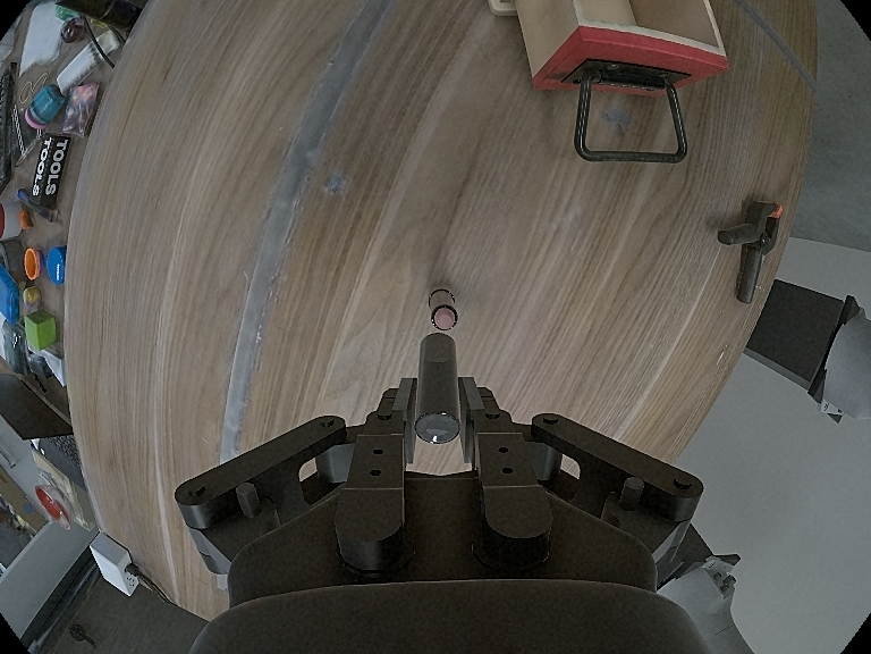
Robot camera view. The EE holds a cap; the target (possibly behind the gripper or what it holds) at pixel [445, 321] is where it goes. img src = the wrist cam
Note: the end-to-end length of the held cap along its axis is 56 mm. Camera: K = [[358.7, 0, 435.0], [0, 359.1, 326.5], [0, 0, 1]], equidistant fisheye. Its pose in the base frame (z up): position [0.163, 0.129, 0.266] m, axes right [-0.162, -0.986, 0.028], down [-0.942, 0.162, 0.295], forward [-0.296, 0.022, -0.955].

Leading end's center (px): (437, 348)
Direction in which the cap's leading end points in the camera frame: [0.01, -0.51, 0.86]
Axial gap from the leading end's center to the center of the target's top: 25 mm
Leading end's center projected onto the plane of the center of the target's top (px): (436, 332)
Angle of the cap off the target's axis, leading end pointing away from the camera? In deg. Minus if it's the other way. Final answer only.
-13
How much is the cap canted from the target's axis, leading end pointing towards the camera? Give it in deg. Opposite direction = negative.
13
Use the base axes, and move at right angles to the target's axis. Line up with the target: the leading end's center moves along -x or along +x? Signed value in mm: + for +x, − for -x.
6
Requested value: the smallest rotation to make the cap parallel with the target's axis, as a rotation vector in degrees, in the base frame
[4, 13, 0]
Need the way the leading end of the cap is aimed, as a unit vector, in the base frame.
[0.22, -0.07, -0.97]
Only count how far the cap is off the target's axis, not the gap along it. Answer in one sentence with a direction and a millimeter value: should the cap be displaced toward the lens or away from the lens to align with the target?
It should be displaced 6 mm toward the lens.
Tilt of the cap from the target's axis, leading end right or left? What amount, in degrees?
Right, 4°
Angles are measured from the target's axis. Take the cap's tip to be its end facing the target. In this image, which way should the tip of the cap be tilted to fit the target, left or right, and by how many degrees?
Left, 4 degrees
